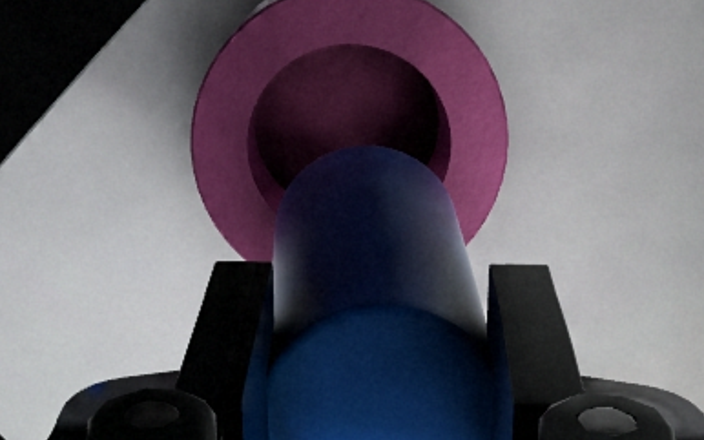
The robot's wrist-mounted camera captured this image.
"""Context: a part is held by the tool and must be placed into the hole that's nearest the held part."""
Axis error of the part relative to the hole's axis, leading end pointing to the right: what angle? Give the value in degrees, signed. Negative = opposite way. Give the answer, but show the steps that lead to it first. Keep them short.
Leading end at (365, 229)
50 mm back along its center line: (375, 374)
If it were straight, that would be at (378, 322)
The difference has a component of 2.4 px to the left
At about 7.98 px/mm, that's 2.4 / 7.98 = 0.3 mm
Its rear end leans asin(0.3 / 50) = 0° that way
So: 0

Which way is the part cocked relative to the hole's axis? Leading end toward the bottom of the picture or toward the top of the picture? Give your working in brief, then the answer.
Leading end at (365, 229)
50 mm back along its center line: (375, 374)
If it were straight, that would be at (378, 322)
The difference has a component of 53.3 px toward the bottom of the picture
At about 7.56 px/mm, that's 53.3 / 7.56 = 7.1 mm
Its rear end leans asin(7.1 / 50) = 8° that way, so its leading end points toward the top of the picture
So: Up

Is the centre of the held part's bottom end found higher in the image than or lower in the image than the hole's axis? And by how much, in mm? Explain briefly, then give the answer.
Leading end at (365, 229), hole at (348, 146)
Gap along the axis ≈ 7.3 mm
Pushed straight in, it lands at (364, 219)
Its miss has a component of 73.5 px toward the bottom of the picture
Scale that way ≈ 5.92 px/mm
Offset = 73.5 / 5.92 = 12.4 mm
So: 12.4 mm lower

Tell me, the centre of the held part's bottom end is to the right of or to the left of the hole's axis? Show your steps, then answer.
Leading end at (365, 229), hole at (348, 146)
Gap along the axis ≈ 7.3 mm
Pushed straight in, it lands at (364, 219)
Its miss has a component of 16.5 px to the right
Scale that way ≈ 6.02 px/mm
Offset = 16.5 / 6.02 = 2.7 mm
So: Right
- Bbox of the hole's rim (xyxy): [247, 44, 450, 243]
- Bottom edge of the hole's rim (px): (347, 245)
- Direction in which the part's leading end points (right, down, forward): [0.03, -0.41, 0.91]
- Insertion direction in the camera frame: [0.03, -0.28, 0.96]
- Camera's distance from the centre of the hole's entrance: 21.2 cm
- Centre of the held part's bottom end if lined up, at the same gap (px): (349, 153)
